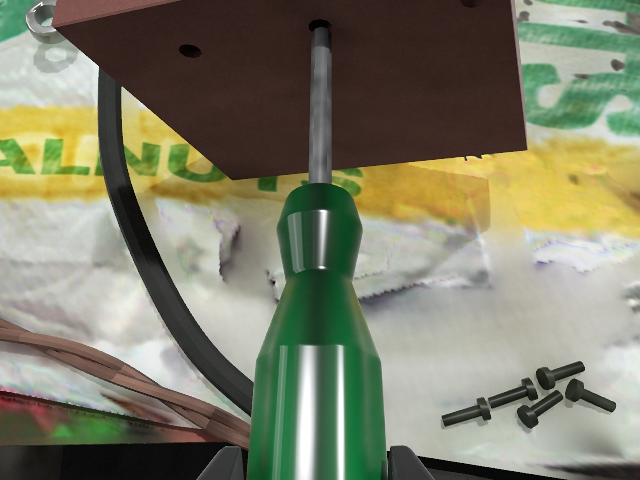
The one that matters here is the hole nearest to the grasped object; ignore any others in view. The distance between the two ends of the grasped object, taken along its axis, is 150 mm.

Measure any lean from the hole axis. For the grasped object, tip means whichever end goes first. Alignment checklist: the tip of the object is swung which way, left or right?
left

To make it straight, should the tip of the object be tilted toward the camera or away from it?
The tip should be tilted 11° toward the camera.

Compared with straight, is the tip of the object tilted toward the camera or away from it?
The tip is tilted 11° away from the camera.

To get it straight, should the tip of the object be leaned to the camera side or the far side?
Lean it 11° to the camera side.

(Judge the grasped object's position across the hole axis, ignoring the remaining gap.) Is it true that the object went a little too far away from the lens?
Yes
